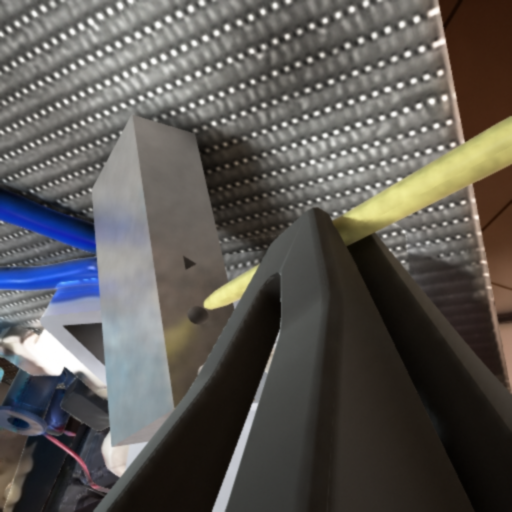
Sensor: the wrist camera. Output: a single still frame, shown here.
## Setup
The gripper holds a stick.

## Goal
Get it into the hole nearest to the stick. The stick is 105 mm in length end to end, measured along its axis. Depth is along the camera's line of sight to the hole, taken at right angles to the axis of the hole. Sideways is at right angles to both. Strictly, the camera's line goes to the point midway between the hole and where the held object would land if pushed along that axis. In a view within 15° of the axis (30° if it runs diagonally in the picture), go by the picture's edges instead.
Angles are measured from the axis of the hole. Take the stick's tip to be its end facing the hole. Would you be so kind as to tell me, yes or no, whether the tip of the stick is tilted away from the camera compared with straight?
Yes

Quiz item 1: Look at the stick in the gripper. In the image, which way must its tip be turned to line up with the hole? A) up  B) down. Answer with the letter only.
B
